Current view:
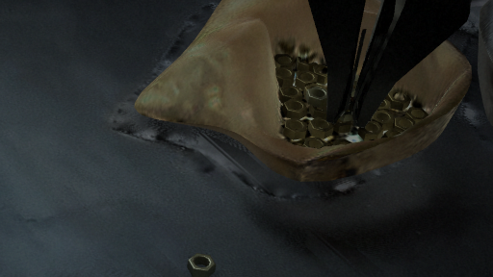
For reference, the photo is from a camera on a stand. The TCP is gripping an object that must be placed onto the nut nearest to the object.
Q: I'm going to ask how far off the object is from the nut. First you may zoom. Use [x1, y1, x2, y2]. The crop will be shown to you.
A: [290, 80, 390, 180]
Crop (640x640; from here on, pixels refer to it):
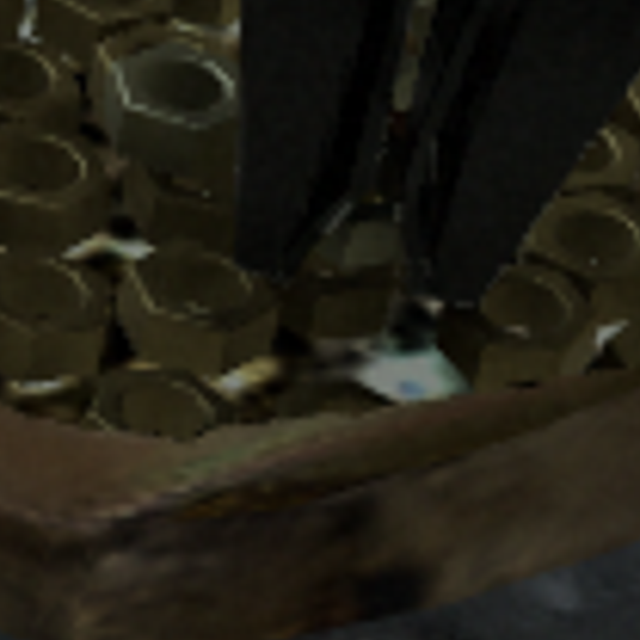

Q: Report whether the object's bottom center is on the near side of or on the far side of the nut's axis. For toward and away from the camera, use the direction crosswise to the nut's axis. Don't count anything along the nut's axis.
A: near side

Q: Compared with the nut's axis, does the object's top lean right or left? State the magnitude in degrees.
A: 3° right

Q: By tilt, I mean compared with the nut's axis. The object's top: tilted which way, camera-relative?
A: Toward the camera.
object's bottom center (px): [350, 216]
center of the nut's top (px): [331, 246]
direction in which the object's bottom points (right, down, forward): [-0.17, 0.69, 0.71]
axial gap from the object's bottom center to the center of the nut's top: 5.5 mm
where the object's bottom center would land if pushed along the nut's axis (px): [333, 293]
